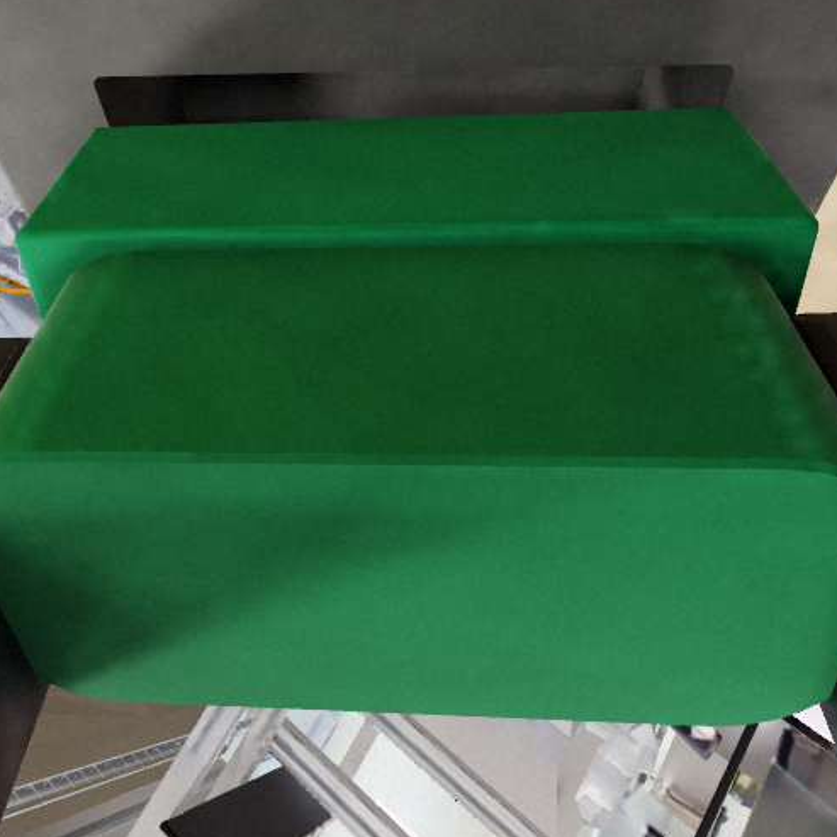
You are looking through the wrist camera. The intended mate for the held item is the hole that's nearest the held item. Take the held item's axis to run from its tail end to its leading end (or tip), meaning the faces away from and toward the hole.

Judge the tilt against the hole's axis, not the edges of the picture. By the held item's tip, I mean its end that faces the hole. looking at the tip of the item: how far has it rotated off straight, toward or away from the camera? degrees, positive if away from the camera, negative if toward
+15°
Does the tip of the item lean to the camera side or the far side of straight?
It leans to the far side, by 15°.
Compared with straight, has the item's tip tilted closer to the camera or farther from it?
Farther from the camera.
